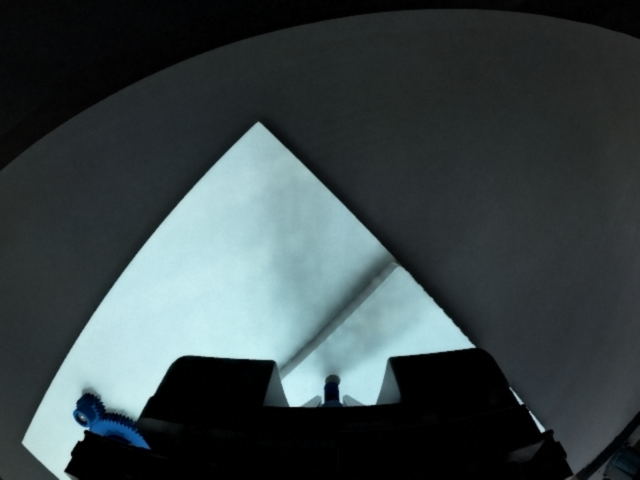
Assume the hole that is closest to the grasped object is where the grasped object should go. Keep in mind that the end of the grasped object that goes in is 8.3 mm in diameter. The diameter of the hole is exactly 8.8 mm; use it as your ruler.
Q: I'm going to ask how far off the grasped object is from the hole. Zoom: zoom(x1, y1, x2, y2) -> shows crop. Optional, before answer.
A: zoom(290, 330, 390, 430)
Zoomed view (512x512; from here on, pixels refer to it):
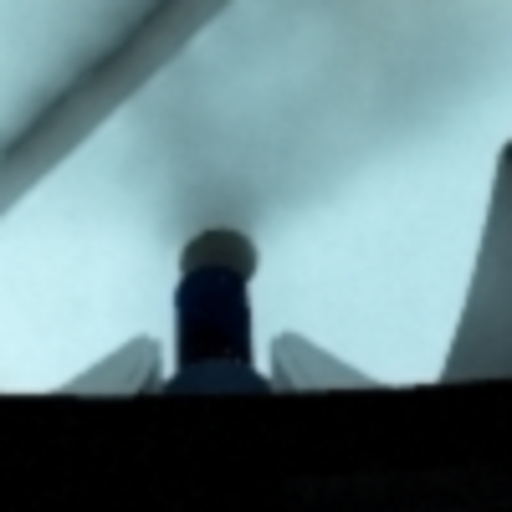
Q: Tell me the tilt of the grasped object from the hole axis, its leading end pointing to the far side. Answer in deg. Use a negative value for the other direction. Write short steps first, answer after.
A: If it were straight, the grasped object would be seen about 33° from end-on
It's seen about 36° from end-on
Its tail end leans 36 - 33 = 3° to the far side, so its leading end points to the near side
Final answer: -3
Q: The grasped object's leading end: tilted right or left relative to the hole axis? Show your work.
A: Leading end at (211, 291)
10 mm back along its center line: (213, 344)
If it were straight, that would be at (224, 338)
The difference has a component of 12.8 px left
At about 9.35 px/mm, that's 12.8 / 9.35 = 1.4 mm
Its tail end leans asin(1.4 / 10) = 8° that way, so its leading end points right
Final answer: right
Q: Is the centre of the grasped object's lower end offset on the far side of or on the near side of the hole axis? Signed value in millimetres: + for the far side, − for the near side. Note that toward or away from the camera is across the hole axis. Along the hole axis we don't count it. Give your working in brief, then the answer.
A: Leading end at (211, 291), hole at (219, 262)
Gap along the axis ≈ 3.5 mm
Pushed straight in, it lands at (207, 276)
Its miss has a component of 9.6 px to the far side
Scale that way ≈ 7.16 px/mm
Offset = 9.6 / 7.16 = 1.3 mm
Final answer: 1.3
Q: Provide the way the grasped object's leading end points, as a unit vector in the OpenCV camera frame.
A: [0.01, -0.16, 0.99]
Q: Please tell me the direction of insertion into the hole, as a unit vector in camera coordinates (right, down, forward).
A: [-0.11, -0.08, 0.99]
